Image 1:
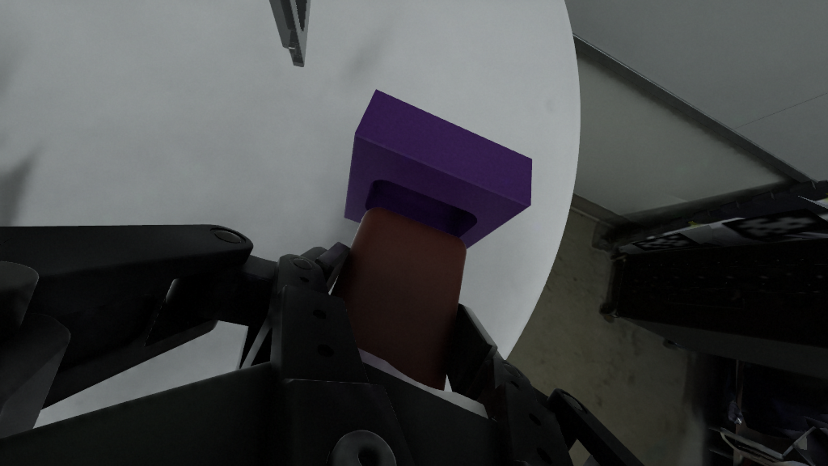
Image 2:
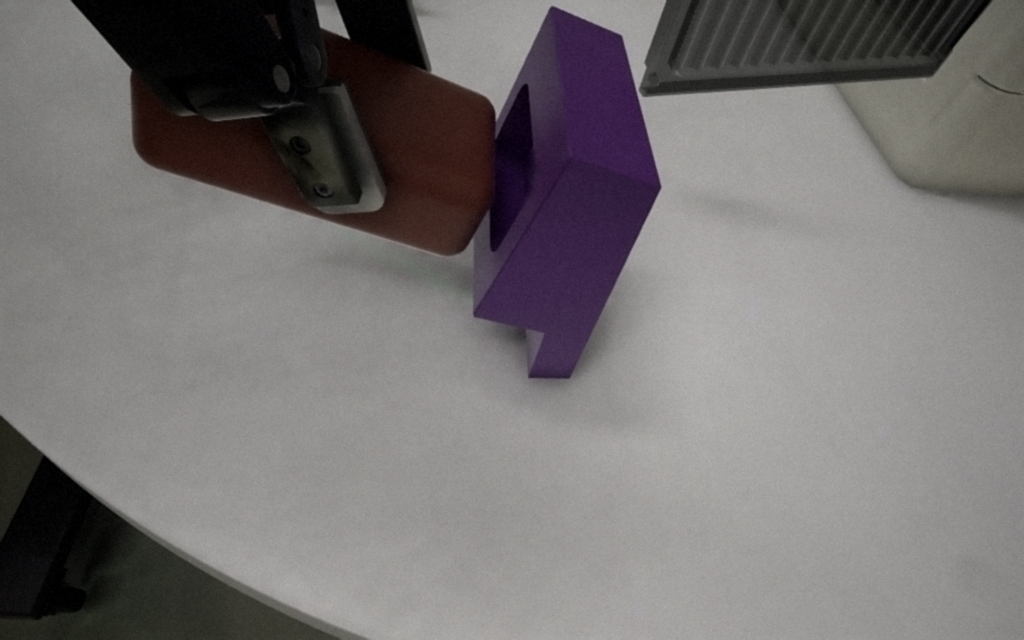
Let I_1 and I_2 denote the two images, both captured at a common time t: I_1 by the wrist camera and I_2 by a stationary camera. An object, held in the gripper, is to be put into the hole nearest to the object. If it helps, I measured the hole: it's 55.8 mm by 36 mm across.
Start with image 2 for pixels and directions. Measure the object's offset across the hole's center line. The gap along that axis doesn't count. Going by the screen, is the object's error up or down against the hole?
The error is down on the screen.
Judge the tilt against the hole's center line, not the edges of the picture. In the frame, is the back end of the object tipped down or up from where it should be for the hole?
up
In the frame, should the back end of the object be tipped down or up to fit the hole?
down
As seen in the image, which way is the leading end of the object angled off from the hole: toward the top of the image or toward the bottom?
bottom
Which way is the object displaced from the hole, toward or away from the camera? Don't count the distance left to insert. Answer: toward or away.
away
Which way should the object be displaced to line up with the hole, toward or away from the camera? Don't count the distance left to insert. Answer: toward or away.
toward
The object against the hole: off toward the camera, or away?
away
